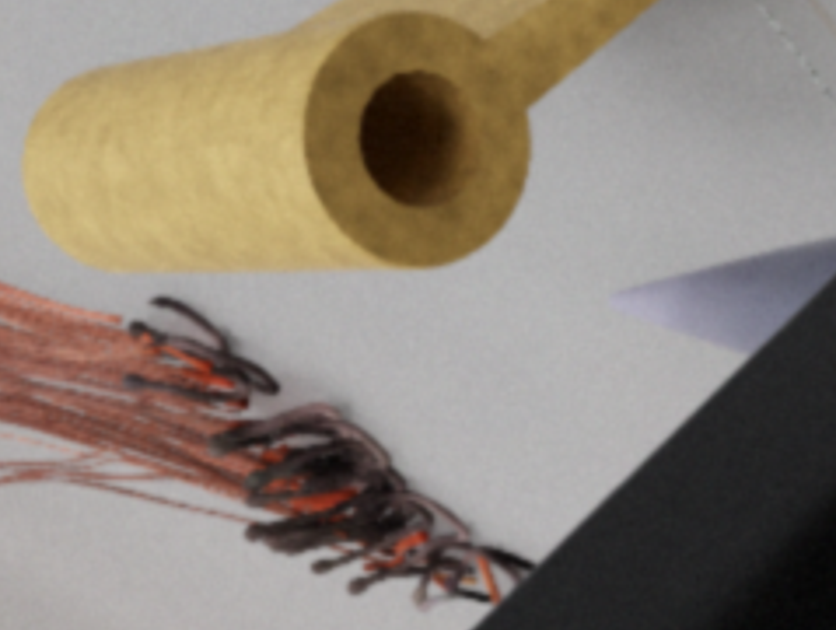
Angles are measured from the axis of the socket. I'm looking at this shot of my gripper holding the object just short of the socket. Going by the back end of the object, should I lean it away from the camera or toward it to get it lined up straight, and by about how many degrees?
Toward the camera, 3°
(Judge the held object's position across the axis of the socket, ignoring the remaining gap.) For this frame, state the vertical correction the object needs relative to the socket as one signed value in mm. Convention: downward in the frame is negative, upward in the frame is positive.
+9 mm
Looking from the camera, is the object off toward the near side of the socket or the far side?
Near side
